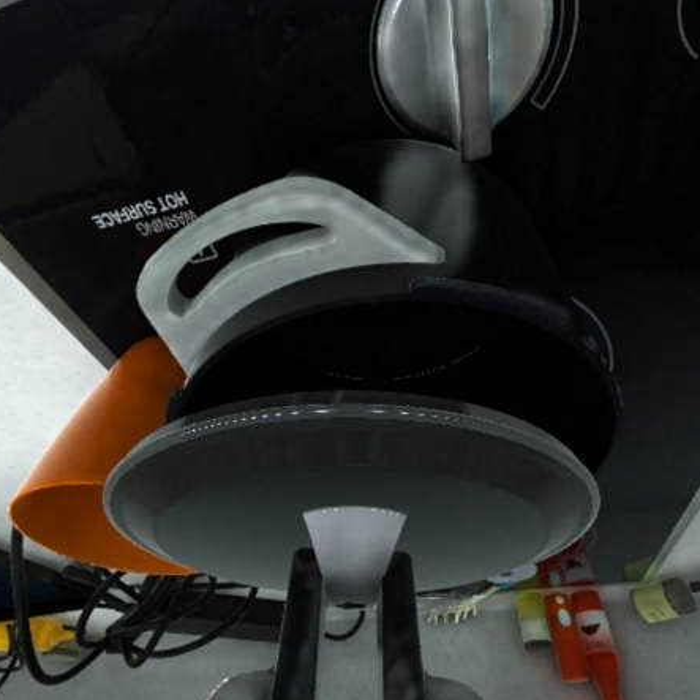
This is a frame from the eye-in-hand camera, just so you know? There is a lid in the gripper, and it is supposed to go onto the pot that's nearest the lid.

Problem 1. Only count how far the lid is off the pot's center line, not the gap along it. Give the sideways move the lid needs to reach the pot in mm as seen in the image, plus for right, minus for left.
+10.7 mm

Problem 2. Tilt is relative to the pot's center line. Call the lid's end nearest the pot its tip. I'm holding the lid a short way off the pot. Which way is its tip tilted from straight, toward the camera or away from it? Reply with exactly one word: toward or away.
toward

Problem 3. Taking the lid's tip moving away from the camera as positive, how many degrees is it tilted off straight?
-5°

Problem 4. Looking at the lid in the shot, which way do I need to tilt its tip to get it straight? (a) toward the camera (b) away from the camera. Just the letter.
b
